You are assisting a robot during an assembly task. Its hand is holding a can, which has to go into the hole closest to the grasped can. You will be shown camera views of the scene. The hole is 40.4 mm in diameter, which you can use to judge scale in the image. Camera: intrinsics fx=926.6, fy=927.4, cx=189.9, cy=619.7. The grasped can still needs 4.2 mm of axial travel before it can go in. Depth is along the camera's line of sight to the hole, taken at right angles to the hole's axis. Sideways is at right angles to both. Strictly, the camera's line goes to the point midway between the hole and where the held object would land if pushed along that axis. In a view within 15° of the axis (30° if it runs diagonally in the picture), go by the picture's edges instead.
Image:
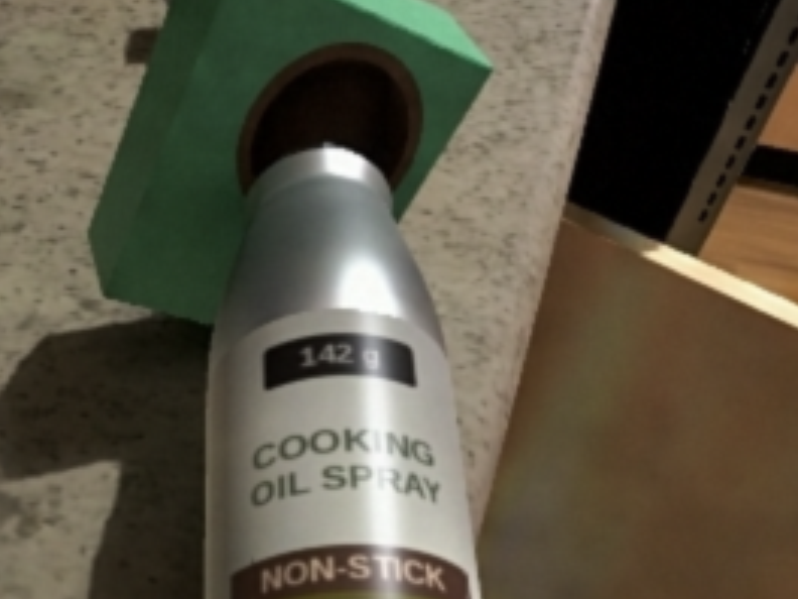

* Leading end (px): (314,185)
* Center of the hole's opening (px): (329,146)
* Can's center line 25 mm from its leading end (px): (319,258)
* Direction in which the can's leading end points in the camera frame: [0.02, -0.90, 0.44]
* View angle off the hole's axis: 34°
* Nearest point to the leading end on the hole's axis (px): (334,155)
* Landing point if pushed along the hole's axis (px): (309,176)
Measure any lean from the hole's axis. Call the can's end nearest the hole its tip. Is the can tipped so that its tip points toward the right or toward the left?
Its tip points toward the right.
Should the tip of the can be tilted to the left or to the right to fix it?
The tip should be tilted to the left.
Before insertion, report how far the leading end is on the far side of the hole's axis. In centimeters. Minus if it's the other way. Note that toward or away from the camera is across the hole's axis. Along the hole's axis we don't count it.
0.37
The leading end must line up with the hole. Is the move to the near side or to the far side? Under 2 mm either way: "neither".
Near side
